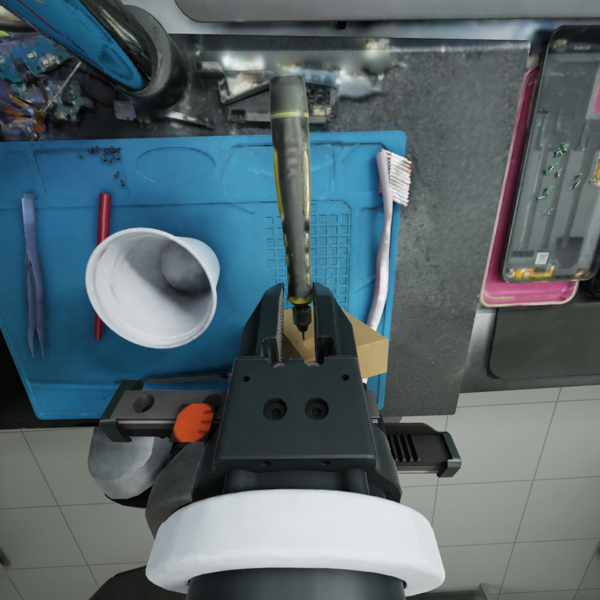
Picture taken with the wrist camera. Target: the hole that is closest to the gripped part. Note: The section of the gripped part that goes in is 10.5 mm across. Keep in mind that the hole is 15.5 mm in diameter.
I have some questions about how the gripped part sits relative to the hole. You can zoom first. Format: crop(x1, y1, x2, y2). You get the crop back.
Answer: crop(260, 250, 360, 350)
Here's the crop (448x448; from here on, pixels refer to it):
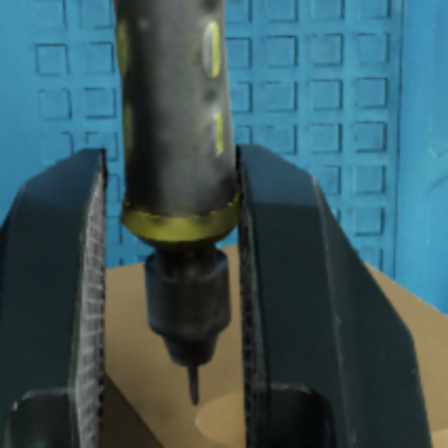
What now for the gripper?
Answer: Tilt the gripped part's rear end 6° away from the viewer, pivoting on its leading end. Move the gripped part 8 mm to the right. Then slide it straight in.
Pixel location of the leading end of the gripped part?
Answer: (195, 404)
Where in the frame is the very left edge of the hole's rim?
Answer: (195, 420)
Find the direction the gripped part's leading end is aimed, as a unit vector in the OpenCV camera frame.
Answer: [0.06, 0.90, 0.44]
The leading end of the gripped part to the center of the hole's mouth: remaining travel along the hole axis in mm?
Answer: 3 mm
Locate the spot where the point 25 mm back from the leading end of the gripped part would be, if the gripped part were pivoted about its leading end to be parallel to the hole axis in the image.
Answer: (184, 224)
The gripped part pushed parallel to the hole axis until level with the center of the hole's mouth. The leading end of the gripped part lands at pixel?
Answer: (196, 421)
